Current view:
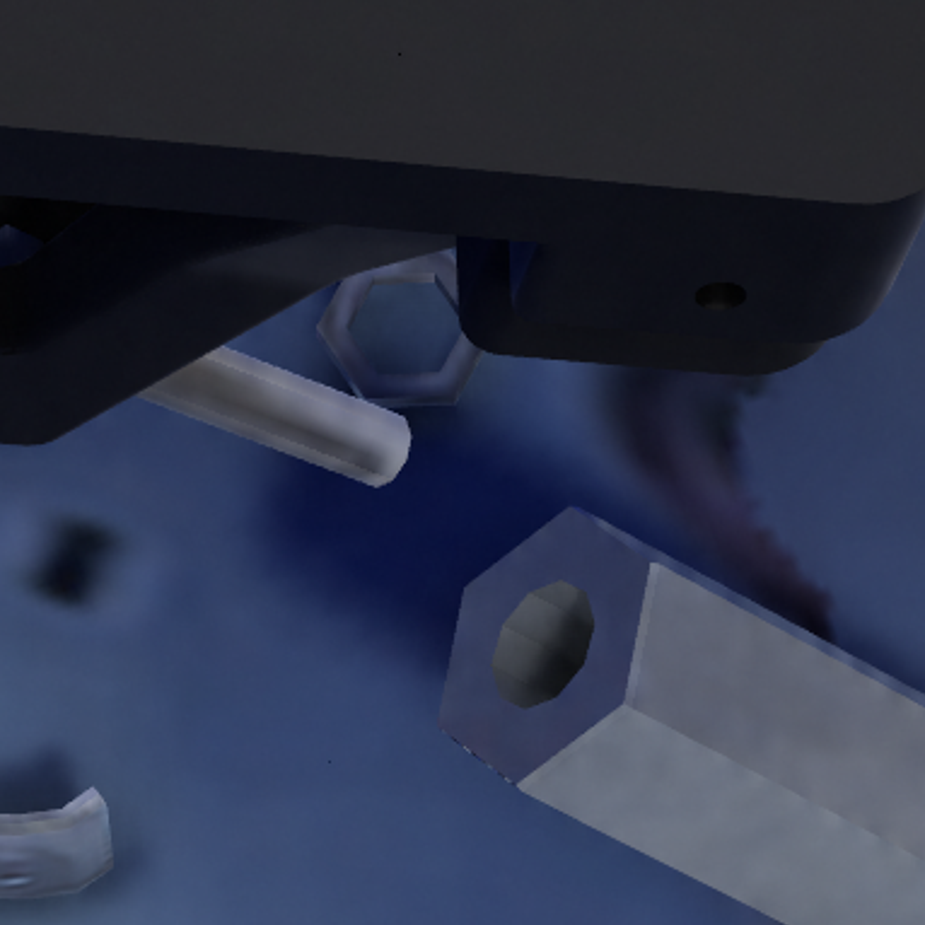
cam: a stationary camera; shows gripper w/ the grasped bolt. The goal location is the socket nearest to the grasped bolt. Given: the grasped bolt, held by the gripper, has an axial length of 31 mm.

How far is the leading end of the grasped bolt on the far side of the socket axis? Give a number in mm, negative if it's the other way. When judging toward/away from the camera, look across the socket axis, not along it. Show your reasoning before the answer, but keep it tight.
Leading end at (384, 449), socket at (542, 644)
Gap along the axis ≈ 12.6 mm
Pushed straight in, it lands at (523, 524)
Its miss has a component of 73.2 px to the far side
Scale that way ≈ 10.62 px/mm
Offset = 73.2 / 10.62 = 6.9 mm
Answer: 6.9
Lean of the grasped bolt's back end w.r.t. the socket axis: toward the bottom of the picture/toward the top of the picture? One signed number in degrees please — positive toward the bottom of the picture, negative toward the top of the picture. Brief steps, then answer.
Leading end at (384, 449)
10 mm back along its center line: (261, 402)
If it were straight, that would be at (270, 388)
The difference has a component of 16.5 px toward the bottom of the picture
At about 16.71 px/mm, that's 16.5 / 16.71 = 1.0 mm
Its back end leans asin(1.0 / 10) = 6° that way, so its leading end points toward the top of the picture
Answer: 6
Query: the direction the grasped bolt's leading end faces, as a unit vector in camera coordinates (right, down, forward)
[0.71, 0.26, 0.65]
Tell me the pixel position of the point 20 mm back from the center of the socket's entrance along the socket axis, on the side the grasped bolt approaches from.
(317, 526)
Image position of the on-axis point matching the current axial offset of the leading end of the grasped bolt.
(402, 571)
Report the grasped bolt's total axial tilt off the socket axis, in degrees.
6
